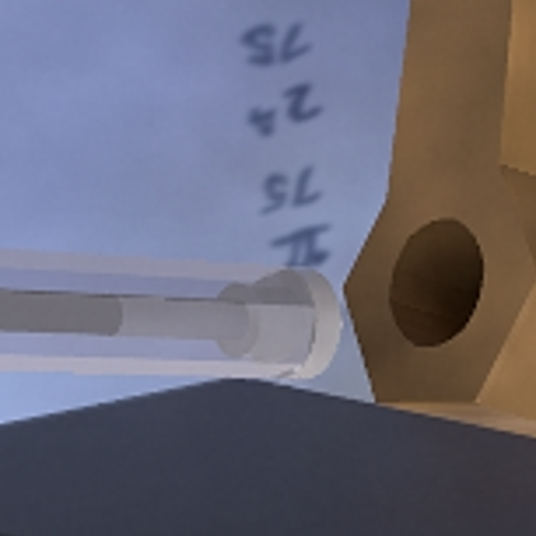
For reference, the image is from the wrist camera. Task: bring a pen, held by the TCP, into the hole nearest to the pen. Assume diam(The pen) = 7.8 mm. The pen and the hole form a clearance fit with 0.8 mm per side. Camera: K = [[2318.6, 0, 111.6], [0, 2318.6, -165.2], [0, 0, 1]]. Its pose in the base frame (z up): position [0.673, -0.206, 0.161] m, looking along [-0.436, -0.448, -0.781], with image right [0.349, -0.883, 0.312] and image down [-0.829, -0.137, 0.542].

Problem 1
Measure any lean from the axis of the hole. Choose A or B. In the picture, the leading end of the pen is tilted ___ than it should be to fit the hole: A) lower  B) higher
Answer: B
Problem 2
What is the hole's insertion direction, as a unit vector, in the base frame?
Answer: [-0.23, -0.97, 0.00]
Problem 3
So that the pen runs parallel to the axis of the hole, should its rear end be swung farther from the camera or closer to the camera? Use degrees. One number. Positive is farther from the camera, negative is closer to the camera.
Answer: 2.2
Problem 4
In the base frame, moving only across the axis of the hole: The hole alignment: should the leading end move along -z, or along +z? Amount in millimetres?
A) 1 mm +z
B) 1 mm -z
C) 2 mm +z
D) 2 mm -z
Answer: B
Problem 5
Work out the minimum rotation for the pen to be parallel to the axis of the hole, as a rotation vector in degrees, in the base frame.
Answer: [-7, 2, -7]
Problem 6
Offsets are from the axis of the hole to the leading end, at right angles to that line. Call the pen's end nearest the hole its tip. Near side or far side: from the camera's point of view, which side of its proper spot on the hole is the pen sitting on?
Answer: Far side
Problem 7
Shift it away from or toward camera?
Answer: Toward
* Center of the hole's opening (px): (435, 282)
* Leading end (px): (311, 323)
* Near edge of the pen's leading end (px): (347, 335)
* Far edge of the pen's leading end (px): (275, 312)
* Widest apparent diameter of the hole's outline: 134 px
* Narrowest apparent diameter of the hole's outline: 90 px
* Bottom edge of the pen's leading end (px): (303, 378)
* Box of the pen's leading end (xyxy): [274, 267, 348, 379]
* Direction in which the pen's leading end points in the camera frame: [0.79, 0.16, 0.59]
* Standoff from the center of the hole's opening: 8 mm
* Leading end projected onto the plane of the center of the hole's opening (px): (395, 347)
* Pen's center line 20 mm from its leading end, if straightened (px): (91, 259)
